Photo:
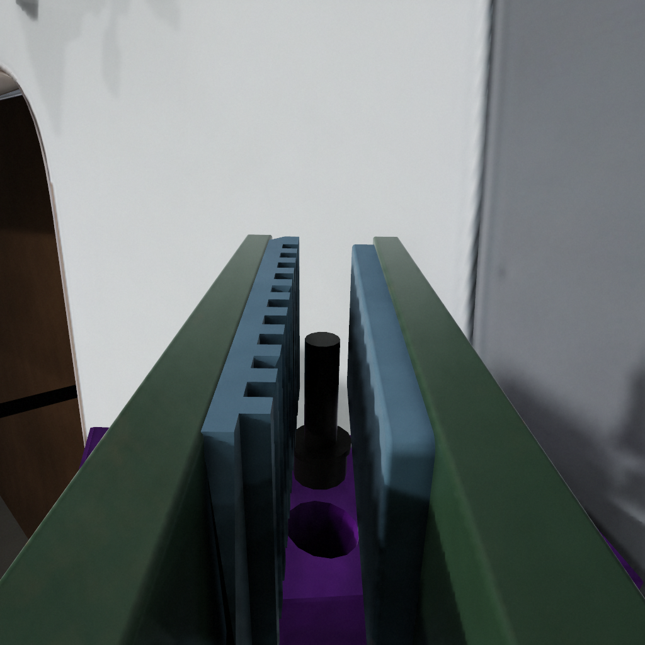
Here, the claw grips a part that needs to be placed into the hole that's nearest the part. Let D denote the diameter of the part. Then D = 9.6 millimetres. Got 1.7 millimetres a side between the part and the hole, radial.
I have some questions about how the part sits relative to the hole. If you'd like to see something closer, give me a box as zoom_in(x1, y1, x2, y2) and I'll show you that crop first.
zoom_in(120, 260, 490, 630)
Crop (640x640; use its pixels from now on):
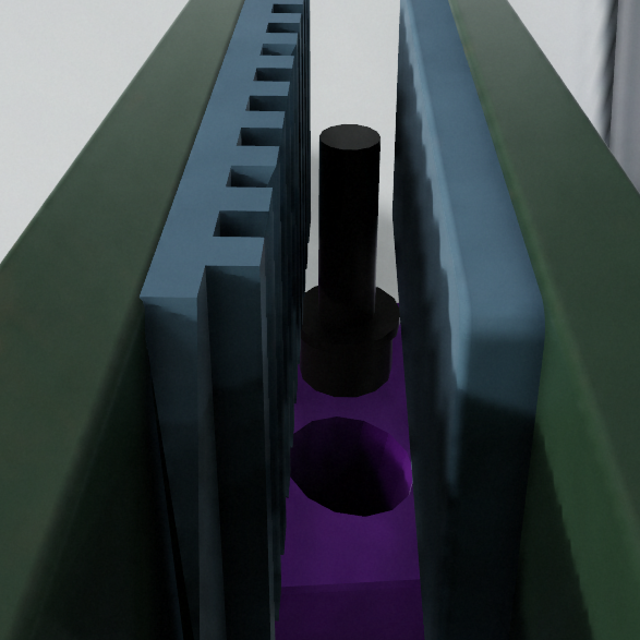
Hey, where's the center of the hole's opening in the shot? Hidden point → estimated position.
(350, 463)
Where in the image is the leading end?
(345, 366)
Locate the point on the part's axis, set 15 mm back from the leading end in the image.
(348, 222)
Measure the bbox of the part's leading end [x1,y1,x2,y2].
[300, 338, 390, 397]
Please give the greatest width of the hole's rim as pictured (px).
131
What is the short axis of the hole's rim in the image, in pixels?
94
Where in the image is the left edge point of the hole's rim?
(287, 445)
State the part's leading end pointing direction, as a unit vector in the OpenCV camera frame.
[-0.02, 0.92, 0.40]
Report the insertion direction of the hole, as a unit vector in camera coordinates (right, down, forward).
[-0.19, 0.90, 0.39]
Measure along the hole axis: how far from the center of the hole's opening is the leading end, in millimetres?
14 mm
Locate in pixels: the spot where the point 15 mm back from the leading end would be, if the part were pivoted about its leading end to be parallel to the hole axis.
(379, 225)
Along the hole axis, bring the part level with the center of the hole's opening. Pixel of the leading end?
(317, 479)
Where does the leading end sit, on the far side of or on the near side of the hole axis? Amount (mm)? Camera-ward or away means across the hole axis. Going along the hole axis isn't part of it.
3 mm to the near side
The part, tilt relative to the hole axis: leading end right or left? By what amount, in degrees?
10 degrees right
